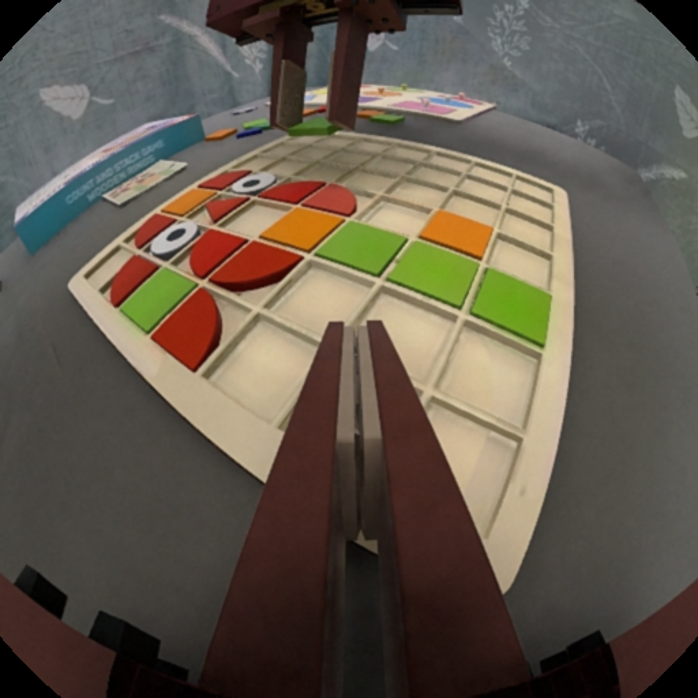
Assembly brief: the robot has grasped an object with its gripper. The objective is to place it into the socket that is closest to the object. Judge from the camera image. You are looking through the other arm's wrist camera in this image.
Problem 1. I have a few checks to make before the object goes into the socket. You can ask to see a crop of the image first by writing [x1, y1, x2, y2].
[240, 70, 380, 210]
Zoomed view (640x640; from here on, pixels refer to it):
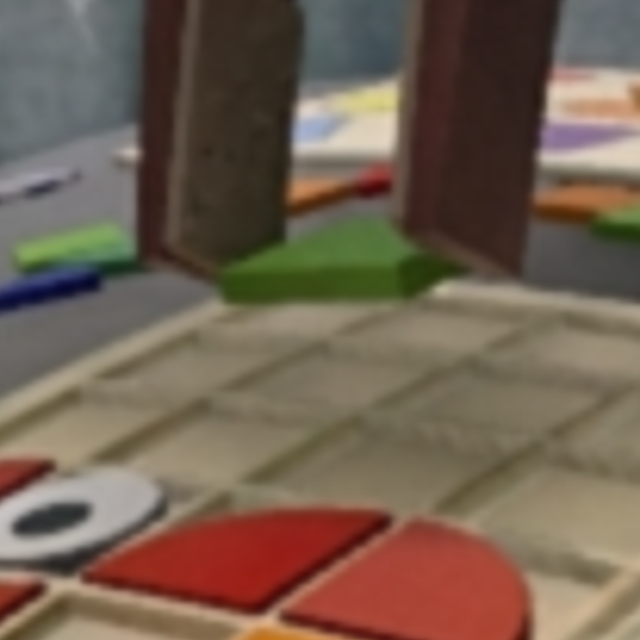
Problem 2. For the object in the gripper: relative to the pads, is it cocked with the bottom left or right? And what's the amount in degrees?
Unclear from this view: probably between 29° left and 13° right. A closer look or another angle would help.
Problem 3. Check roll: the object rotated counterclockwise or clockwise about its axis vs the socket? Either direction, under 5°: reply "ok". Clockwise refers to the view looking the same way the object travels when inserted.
ok
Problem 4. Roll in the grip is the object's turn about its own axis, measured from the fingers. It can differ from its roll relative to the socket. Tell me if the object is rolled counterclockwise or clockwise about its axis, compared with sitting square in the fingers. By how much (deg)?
9° clockwise
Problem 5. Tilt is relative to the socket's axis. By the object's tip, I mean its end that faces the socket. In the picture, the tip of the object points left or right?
right
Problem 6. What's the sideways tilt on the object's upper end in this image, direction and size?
Left, 4°
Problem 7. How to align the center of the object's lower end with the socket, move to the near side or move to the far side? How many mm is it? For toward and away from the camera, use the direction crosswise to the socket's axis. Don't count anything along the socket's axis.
Can't tell exactly from this view: somewhere between 6.0 mm to the near side and 4.0 mm to the far side. I'd look again from closer, or from another side.
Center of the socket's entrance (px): x=390, y=457
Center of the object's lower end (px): x=374, y=273
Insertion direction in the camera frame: [0.04, 0.58, 0.81]
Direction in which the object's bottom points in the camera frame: [0.11, 0.60, 0.79]
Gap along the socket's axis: 25.1 mm
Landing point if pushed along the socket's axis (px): x=390, y=457
